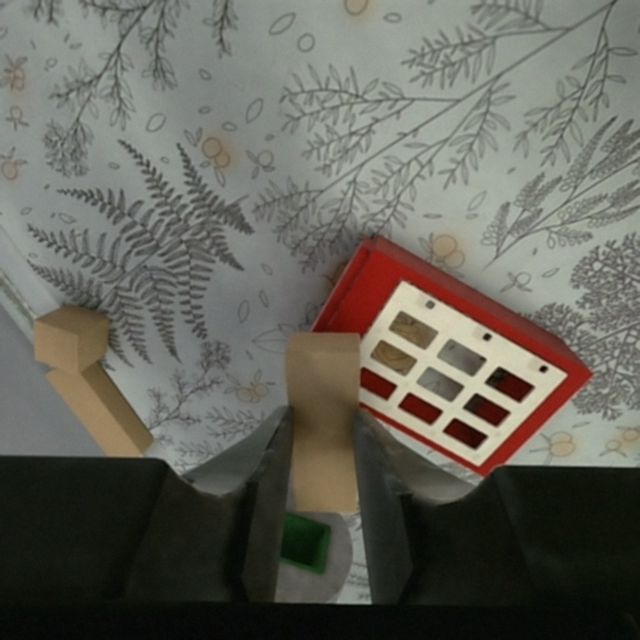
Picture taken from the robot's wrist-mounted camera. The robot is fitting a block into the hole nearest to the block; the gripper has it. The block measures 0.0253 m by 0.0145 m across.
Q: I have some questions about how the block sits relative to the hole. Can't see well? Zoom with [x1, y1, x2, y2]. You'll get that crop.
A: [180, 260, 510, 590]
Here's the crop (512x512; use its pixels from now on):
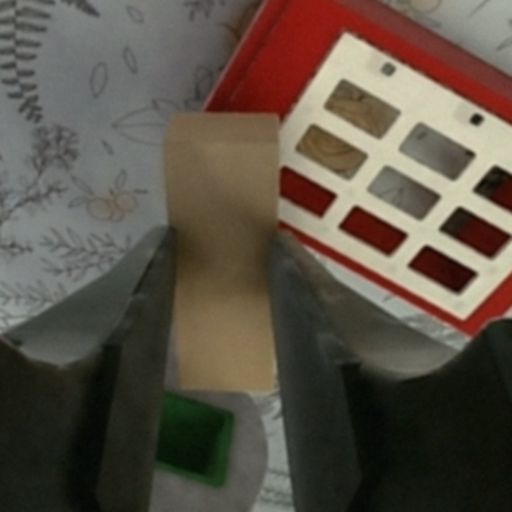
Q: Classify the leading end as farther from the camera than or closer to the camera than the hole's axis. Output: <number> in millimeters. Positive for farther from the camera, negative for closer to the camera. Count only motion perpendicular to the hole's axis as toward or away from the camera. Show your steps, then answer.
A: Leading end at (227, 369), hole at (166, 428)
Gap along the axis ≈ 15.6 mm
Pushed straight in, it lands at (213, 408)
Its miss has a component of 36.0 px farther from the camera
Scale that way ≈ 3.16 px/mm
Offset = 36.0 / 3.16 = 11.4 mm
Answer: 11.4
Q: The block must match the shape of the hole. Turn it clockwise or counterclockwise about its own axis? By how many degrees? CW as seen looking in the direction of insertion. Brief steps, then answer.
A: Across its leading end, its midline runs from (181, 367) to (274, 372)
Matched to the hole, that would run from (182, 364) to (273, 375)
So it's rolled about 5° counterclockwise
Answer: 5° clockwise
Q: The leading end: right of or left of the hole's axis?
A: Right
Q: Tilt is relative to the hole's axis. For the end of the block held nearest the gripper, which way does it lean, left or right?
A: left
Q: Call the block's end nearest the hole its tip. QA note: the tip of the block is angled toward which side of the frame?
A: Right
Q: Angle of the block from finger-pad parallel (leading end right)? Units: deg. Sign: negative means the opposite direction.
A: 1
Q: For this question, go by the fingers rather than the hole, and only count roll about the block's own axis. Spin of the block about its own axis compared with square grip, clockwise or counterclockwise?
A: Clockwise
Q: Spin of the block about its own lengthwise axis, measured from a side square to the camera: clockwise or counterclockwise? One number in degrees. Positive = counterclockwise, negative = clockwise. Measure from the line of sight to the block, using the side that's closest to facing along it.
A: -4
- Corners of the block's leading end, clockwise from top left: (184, 347), (273, 350), (274, 395), (177, 390)
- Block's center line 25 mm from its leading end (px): (226, 299)
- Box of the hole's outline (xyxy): [101, 382, 225, 479]
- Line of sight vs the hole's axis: 38°
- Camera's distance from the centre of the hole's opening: 19.0 cm
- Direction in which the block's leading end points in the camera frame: [0.02, 0.91, 0.42]
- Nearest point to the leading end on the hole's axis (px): (178, 388)
